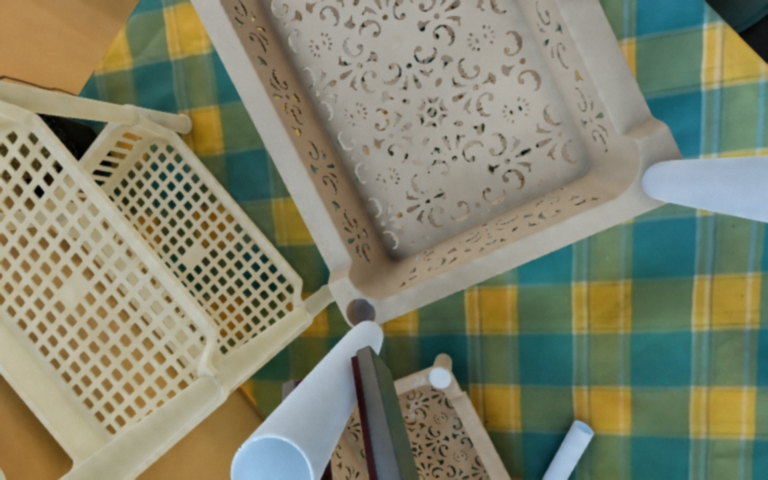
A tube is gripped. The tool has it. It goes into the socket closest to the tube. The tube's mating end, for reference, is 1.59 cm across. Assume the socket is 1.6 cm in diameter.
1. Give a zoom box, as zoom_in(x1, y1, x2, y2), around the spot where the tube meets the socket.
zoom_in(300, 260, 470, 430)
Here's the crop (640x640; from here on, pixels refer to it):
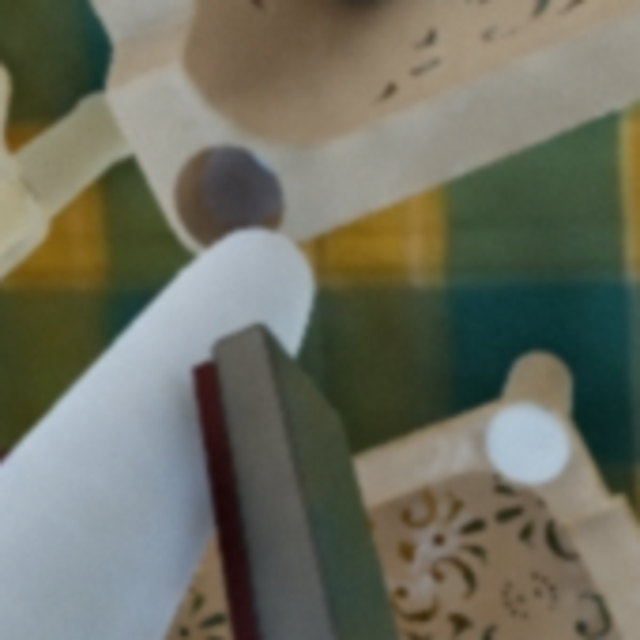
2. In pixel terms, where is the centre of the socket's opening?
(228, 200)
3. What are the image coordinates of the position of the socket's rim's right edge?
(285, 205)
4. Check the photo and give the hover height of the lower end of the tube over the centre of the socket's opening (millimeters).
17 mm
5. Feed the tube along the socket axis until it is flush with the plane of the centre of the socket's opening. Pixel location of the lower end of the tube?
(288, 240)
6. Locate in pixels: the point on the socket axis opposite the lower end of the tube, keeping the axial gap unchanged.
(192, 242)
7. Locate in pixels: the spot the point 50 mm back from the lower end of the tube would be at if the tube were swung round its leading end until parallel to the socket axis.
(121, 477)
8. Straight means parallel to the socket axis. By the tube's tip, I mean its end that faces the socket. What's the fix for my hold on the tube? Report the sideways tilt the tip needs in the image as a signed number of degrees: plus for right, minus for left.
6°
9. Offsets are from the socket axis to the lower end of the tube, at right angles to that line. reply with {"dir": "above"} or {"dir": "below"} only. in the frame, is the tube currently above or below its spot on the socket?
{"dir": "below"}
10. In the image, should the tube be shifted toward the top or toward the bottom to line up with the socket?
Toward the top
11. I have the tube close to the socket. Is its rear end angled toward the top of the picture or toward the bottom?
Top
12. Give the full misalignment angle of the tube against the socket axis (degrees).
11°
